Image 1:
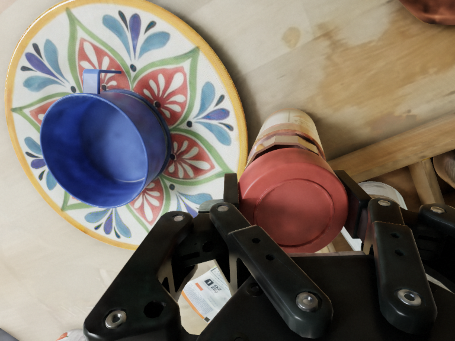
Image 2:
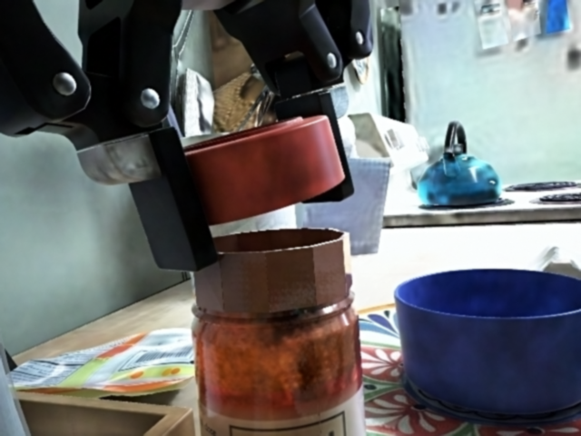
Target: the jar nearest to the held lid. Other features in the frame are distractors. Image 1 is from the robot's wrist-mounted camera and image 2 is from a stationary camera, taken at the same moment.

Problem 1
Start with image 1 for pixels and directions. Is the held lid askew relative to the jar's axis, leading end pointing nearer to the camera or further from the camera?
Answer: Nearer
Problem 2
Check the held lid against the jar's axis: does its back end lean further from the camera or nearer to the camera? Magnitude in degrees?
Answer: Further, 3 deg
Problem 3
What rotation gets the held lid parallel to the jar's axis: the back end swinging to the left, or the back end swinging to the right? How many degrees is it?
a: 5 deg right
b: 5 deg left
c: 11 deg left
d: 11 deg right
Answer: c
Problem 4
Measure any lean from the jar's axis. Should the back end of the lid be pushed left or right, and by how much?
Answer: Left, 11°
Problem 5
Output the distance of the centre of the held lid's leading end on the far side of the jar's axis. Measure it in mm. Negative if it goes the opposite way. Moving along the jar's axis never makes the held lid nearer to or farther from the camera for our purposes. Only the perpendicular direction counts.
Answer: 3.1
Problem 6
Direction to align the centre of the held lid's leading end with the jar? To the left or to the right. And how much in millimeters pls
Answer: Left, 0.9 mm
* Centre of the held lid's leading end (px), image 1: [286, 195]
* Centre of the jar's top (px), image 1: [284, 181]
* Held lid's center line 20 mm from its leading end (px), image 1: [294, 215]
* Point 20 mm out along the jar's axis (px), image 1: [284, 196]
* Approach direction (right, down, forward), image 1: [0.20, -0.35, 0.92]
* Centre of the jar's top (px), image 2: [268, 238]
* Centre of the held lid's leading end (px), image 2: [256, 198]
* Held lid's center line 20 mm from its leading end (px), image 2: [239, 135]
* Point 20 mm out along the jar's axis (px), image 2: [263, 173]
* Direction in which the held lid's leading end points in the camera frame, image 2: [0.25, 0.95, 0.21]
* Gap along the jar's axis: 12.5 mm
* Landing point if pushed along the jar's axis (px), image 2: [259, 238]
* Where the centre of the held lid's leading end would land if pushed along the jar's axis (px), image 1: [286, 186]
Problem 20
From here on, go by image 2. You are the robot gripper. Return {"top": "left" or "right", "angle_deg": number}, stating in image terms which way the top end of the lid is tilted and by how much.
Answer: {"top": "left", "angle_deg": 10}
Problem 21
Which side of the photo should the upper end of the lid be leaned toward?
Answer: The right.
